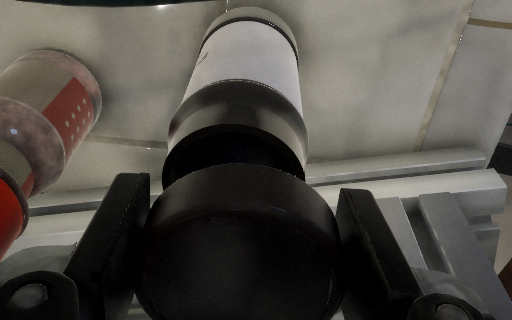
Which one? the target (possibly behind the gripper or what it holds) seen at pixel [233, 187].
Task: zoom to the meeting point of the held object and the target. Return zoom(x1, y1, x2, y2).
zoom(130, 20, 430, 320)
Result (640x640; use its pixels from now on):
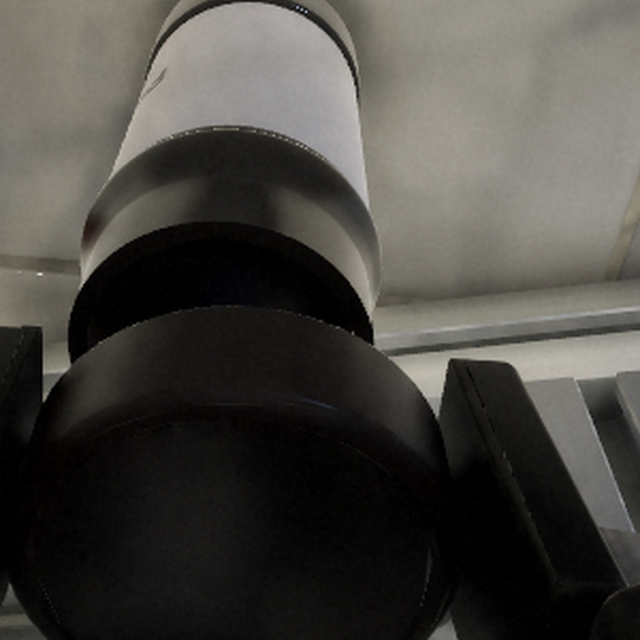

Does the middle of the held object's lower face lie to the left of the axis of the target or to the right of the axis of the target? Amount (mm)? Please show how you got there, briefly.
Leading end at (238, 476), target at (220, 356)
Gap along the axis ≈ 23.7 mm
Pushed straight on, it lands at (247, 347)
Its miss has a component of 25.6 px right
Scale that way ≈ 7.7 px/mm
Offset = 25.6 / 7.7 = 3.3 mm
=> 3.3 mm right

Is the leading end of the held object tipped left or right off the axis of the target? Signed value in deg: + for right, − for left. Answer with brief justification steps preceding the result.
Leading end at (238, 476)
10 mm back along its center line: (234, 545)
If it were straight, that would be at (233, 546)
The difference has a component of 1.1 px right
At about 9.95 px/mm, that's 1.1 / 9.95 = 0.1 mm
Its rear end leans asin(0.1 / 10) = 1° that way, so its leading end points left
=> -1

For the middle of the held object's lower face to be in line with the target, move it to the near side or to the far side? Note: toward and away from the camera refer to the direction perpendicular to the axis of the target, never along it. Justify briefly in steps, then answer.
Leading end at (238, 476), target at (220, 356)
Gap along the axis ≈ 23.7 mm
Pushed straight on, it lands at (247, 347)
Its miss has a component of 11.7 px to the near side
Scale that way ≈ 6.16 px/mm
Offset = 11.7 / 6.16 = 1.9 mm
=> Far side

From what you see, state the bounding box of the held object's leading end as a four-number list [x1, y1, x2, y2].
[31, 303, 445, 613]

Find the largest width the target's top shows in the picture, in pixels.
310

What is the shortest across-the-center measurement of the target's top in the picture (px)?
246
